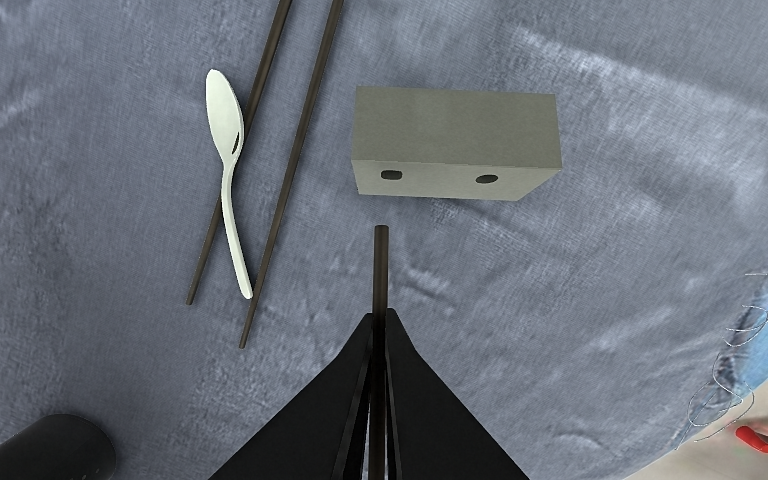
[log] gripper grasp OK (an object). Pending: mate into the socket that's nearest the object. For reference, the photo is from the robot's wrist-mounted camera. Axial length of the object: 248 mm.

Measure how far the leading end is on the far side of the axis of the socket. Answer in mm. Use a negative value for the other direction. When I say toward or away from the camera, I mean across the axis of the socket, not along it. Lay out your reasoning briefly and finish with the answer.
Leading end at (381, 226), socket at (391, 175)
Gap along the axis ≈ 25.4 mm
Pushed straight in, it lands at (384, 172)
Its miss has a component of 2.8 px nearer to the camera
Scale that way ≈ 0.97 px/mm
Offset = 2.8 / 0.97 = 2.9 mm
Final answer: -2.9
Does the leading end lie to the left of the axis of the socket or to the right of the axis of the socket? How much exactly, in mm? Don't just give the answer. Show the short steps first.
Leading end at (381, 226), socket at (391, 175)
Gap along the axis ≈ 25.4 mm
Pushed straight in, it lands at (384, 172)
Its miss has a component of 7.7 px to the left
Scale that way ≈ 2.19 px/mm
Offset = 7.7 / 2.19 = 3.5 mm
Final answer: Left, 3.5 mm
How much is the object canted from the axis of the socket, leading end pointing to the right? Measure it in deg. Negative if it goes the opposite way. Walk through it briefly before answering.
Leading end at (381, 226)
50 mm back along its center line: (379, 348)
If it were straight, that would be at (376, 348)
The difference has a component of 2.8 px to the right
At about 2.53 px/mm, that's 2.8 / 2.53 = 1.1 mm
Its tail end leans asin(1.1 / 50) = 1° that way, so its leading end points to the left
Final answer: -1
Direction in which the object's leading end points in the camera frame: [0.02, -0.98, 0.22]
